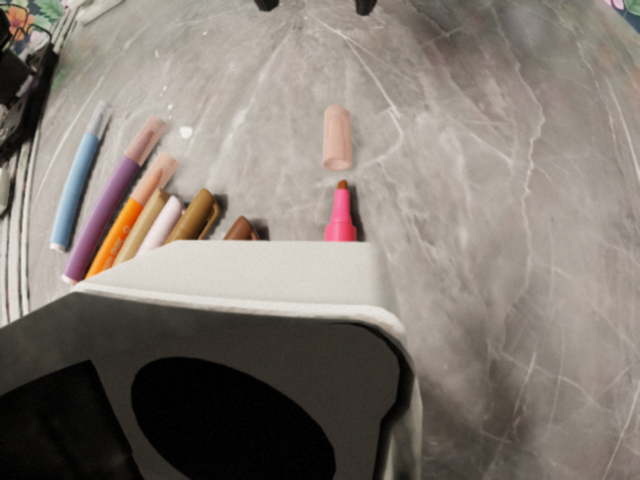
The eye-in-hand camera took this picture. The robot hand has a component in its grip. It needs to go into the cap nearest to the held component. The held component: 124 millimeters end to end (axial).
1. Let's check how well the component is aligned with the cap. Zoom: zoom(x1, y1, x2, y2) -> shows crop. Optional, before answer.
zoom(300, 140, 400, 240)
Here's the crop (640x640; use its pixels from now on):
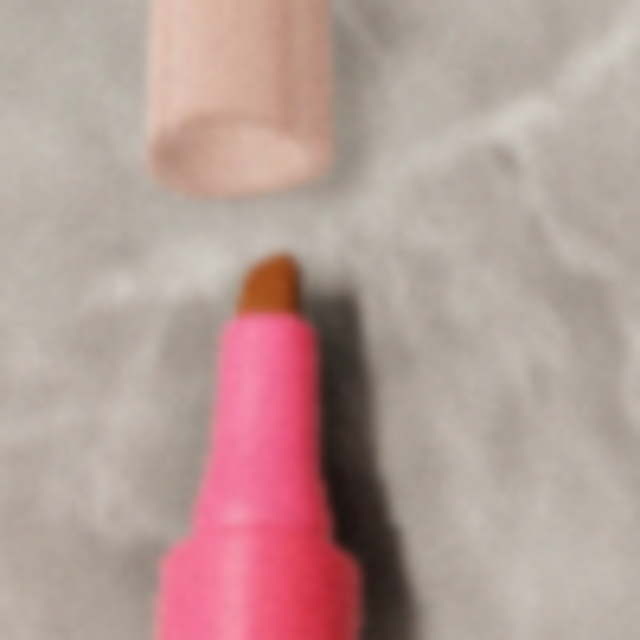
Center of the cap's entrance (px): (233, 157)
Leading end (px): (277, 252)
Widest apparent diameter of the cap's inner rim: 128 px
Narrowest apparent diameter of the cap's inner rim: 62 px
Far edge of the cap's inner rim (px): (233, 188)
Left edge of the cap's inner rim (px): (168, 157)
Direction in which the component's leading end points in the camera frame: [0.06, -0.96, 0.28]
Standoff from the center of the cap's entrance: 0.86 cm
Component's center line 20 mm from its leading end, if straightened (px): (277, 483)
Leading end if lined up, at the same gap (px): (232, 249)
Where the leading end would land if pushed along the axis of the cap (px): (277, 159)
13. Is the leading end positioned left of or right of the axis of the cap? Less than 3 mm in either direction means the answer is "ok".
Right
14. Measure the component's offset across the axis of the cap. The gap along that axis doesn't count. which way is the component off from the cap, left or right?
right
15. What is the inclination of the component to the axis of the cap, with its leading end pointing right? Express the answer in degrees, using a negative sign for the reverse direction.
2
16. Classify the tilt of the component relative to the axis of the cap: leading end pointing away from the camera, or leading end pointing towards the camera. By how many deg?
Away, 1°
